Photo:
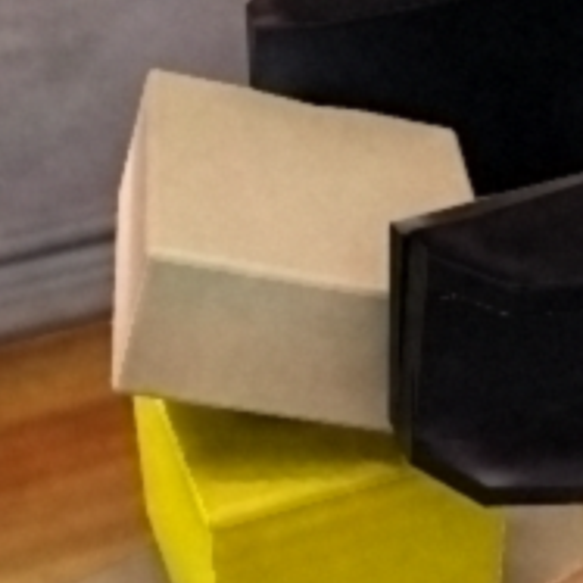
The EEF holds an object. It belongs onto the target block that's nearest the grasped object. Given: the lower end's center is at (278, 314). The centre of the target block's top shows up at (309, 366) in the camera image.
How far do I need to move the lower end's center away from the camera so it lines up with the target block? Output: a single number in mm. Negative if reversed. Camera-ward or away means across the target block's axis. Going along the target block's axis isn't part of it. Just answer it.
-1.0
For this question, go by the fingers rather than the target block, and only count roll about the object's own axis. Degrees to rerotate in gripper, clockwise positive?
-14°
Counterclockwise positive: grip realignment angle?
+14°
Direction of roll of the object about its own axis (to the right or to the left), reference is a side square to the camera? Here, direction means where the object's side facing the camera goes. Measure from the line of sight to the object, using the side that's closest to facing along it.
Right
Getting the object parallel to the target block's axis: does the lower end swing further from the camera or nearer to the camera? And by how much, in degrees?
5° further
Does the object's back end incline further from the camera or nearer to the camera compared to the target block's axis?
Further
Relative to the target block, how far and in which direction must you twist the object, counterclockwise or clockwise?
Twist it 15° counterclockwise.
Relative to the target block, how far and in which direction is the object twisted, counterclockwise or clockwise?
It's twisted 15° clockwise.
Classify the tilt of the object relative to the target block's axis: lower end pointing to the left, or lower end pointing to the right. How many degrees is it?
16° left
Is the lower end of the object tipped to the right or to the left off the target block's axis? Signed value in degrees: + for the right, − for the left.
-16
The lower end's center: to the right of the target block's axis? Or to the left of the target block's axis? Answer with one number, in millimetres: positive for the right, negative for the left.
-2.6
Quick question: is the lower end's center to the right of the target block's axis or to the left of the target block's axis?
Left
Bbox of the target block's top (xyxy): [118, 238, 516, 523]
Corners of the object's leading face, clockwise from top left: (117, 196), (414, 249), (458, 446), (109, 396)
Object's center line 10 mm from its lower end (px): (307, 221)
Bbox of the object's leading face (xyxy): [109, 196, 458, 446]
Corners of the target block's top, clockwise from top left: (118, 302), (395, 238), (516, 436), (204, 523)
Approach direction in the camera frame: [-0.04, 0.79, 0.62]
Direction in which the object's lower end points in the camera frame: [-0.30, 0.82, 0.49]
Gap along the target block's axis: 5.5 mm
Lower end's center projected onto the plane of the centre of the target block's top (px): (280, 360)
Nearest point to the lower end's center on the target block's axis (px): (308, 320)
